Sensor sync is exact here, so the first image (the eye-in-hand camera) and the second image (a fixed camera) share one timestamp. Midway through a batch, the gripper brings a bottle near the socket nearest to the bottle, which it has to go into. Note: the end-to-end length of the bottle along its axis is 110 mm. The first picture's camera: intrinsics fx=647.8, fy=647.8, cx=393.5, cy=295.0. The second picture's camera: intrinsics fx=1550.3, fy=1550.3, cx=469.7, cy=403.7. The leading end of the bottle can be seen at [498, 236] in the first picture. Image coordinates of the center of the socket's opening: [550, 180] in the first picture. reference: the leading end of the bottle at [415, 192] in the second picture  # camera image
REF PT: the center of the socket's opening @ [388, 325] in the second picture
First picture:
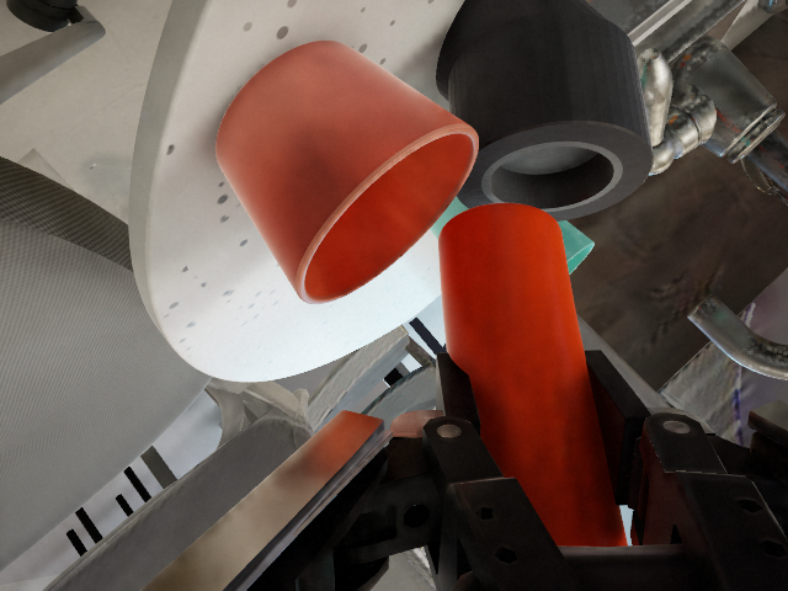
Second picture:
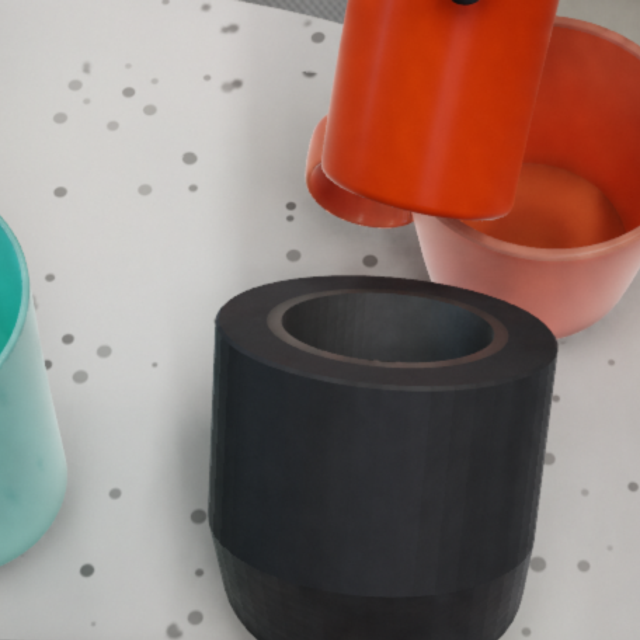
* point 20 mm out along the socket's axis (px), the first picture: [557, 242]
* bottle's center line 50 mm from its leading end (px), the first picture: [511, 407]
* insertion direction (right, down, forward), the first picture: [-0.01, -0.94, 0.35]
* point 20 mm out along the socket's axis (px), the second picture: [397, 209]
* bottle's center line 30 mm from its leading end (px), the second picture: [454, 19]
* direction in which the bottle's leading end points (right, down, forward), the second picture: [-0.23, 0.91, 0.33]
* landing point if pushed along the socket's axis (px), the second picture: [406, 296]
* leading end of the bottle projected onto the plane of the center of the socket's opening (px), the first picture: [494, 177]

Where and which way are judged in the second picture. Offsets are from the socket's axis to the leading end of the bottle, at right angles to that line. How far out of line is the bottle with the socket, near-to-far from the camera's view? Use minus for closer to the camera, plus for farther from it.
+16.8 mm

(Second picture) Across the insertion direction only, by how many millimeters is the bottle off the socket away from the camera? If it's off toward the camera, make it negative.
+16.8 mm

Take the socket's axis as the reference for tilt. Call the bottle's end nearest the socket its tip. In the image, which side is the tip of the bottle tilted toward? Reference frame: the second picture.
Left

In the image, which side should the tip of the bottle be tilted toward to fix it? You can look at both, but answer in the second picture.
Right

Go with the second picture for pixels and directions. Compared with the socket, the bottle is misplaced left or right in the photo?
Right

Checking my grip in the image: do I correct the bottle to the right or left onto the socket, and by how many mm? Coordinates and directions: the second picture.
Left, 2.7 mm

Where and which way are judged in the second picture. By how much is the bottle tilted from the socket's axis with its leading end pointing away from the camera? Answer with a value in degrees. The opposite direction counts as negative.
-1

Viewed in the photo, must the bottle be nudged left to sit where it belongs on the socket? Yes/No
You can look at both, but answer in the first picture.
No

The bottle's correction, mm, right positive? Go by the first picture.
15.9 mm
